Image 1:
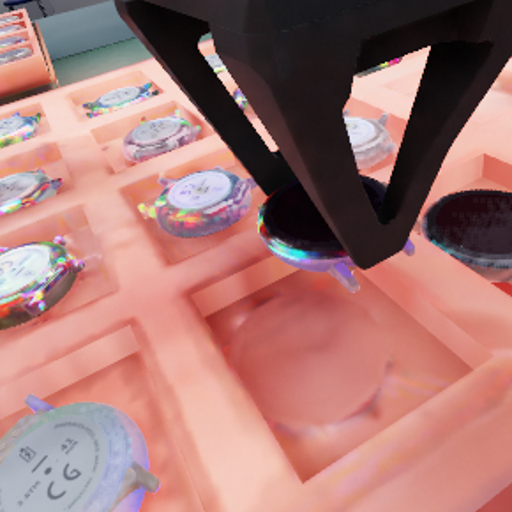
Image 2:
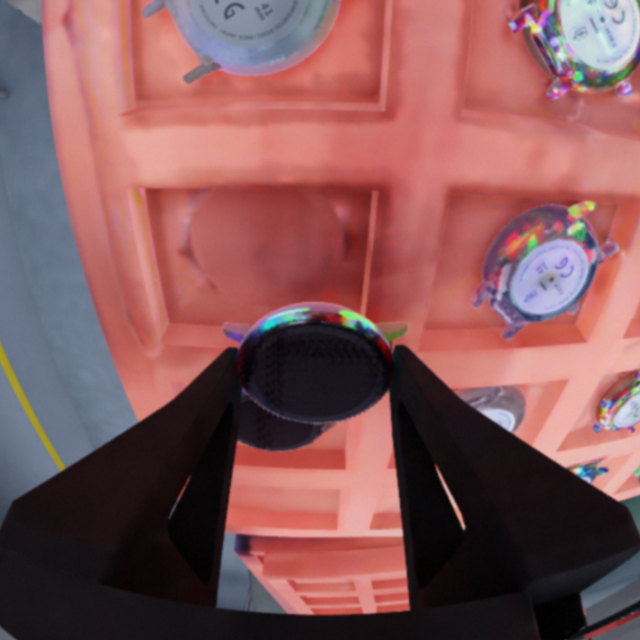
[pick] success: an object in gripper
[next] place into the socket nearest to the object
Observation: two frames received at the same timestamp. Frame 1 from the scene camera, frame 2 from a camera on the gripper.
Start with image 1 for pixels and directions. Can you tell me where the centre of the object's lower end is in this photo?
(329, 234)
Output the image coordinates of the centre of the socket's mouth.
(322, 322)
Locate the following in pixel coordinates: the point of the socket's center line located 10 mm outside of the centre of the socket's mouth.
(318, 297)
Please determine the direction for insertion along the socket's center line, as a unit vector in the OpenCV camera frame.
[0.17, 0.84, 0.51]
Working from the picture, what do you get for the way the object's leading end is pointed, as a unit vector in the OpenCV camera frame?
[0.19, 0.83, 0.52]
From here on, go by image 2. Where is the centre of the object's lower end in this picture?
(316, 351)
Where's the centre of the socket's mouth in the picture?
(250, 278)
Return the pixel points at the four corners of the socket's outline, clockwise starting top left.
(125, 186), (378, 189), (362, 354), (159, 343)
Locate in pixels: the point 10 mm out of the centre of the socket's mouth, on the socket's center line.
(244, 299)
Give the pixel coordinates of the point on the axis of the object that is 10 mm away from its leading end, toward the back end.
(314, 376)
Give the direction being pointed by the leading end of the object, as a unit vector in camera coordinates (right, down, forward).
[0.02, -0.46, 0.89]
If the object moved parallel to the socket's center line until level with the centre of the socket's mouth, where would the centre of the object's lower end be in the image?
(317, 327)
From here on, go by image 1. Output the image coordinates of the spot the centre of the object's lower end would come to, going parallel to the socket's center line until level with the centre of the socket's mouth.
(332, 260)
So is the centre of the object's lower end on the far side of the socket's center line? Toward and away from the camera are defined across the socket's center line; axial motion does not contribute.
Yes
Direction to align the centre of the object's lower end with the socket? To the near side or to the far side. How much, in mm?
Near side, 25.1 mm
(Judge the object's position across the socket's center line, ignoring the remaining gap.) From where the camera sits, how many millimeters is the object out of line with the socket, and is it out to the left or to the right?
5.6 mm, to the right
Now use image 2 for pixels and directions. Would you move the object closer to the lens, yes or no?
Yes
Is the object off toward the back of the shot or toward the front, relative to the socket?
Toward the back
